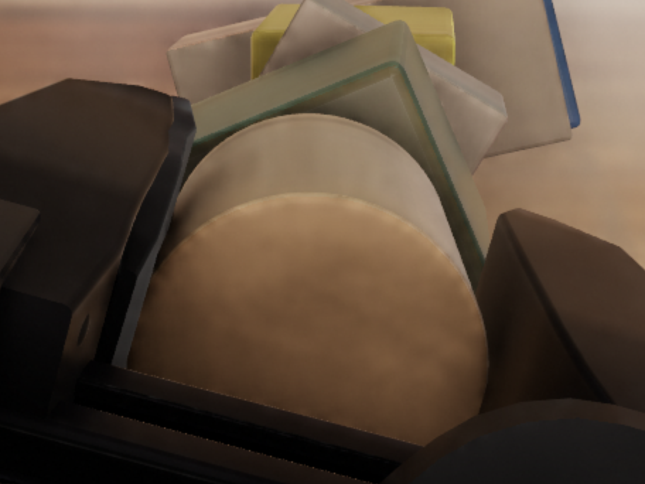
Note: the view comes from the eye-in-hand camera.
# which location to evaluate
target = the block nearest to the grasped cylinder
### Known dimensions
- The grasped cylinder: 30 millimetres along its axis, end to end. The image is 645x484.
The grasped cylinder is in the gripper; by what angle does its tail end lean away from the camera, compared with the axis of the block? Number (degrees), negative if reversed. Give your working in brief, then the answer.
Leading end at [308, 249]
30 mm back along its center line: [307, 368]
If it were straight, that would be at [271, 372]
The difference has a component of 14.2 px nearer to the camera
At about 12.09 px/mm, that's 14.2 / 12.09 = 1.2 mm
Its tail end leans asin(1.2 / 30) = 2° that way, so its leading end points further from the camera
=> -2

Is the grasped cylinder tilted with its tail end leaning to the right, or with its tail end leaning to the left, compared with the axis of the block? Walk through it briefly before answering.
Leading end at [308, 249]
30 mm back along its center line: [307, 368]
If it were straight, that would be at [271, 372]
The difference has a component of 33.3 px to the right
At about 13.0 px/mm, that's 33.3 / 13.0 = 2.6 mm
Its tail end leans asin(2.6 / 30) = 5° that way, so its leading end points to the left
=> right

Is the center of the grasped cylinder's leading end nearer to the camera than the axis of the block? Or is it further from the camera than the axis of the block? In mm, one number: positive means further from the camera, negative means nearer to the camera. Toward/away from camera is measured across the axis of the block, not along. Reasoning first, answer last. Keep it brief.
Leading end at [308, 249], block at [313, 236]
Gap along the axis ≈ 3.0 mm
Pushed straight on, it lands at [311, 240]
Its miss has a component of 3.8 px further from the camera
Scale that way ≈ 9.38 px/mm
Offset = 3.8 / 9.38 = 0.4 mm
=> 0.4
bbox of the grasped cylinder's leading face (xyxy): [168, 112, 447, 381]
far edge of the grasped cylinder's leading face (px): [271, 376]
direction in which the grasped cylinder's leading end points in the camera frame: [-0.01, -0.19, 0.98]
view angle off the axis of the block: 19°
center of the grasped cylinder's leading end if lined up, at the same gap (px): [310, 246]
